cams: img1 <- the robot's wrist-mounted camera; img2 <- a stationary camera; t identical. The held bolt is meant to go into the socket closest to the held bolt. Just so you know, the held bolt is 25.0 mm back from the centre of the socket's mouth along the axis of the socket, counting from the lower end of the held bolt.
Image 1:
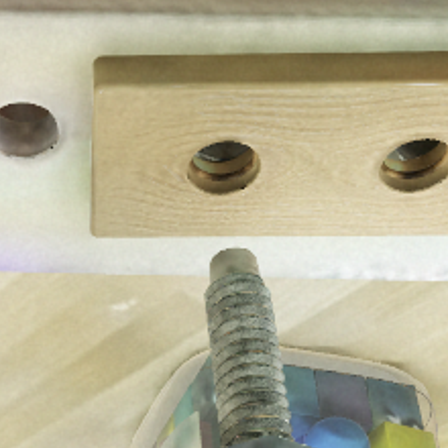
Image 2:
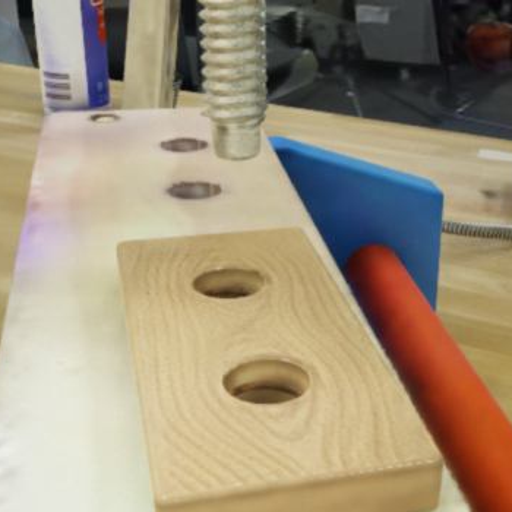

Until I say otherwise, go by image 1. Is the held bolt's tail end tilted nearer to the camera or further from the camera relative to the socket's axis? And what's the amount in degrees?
Further, 1.1°

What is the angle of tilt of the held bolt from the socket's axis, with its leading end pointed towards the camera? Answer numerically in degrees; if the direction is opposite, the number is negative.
1.1

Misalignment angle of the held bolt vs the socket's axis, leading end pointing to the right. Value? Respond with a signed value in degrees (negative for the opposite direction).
-0.9

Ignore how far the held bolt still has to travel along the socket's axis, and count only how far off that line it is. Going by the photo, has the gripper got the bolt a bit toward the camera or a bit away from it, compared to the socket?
A bit toward the camera, 2.3 mm.

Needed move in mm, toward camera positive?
-2.3 mm

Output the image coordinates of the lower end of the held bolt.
(232, 260)

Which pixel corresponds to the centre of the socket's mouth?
(223, 168)

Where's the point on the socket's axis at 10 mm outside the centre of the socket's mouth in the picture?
(227, 207)

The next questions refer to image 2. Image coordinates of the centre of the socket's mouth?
(229, 282)

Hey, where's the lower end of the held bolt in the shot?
(237, 154)

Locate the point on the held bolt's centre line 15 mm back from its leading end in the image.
(234, 72)

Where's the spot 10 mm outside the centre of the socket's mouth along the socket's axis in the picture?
(228, 233)

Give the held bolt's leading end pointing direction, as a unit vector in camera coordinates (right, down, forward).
[-0.01, 0.90, 0.43]

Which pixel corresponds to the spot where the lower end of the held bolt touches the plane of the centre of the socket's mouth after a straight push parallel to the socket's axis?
(240, 279)

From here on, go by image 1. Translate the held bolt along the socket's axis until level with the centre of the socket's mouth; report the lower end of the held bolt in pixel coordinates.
(221, 160)
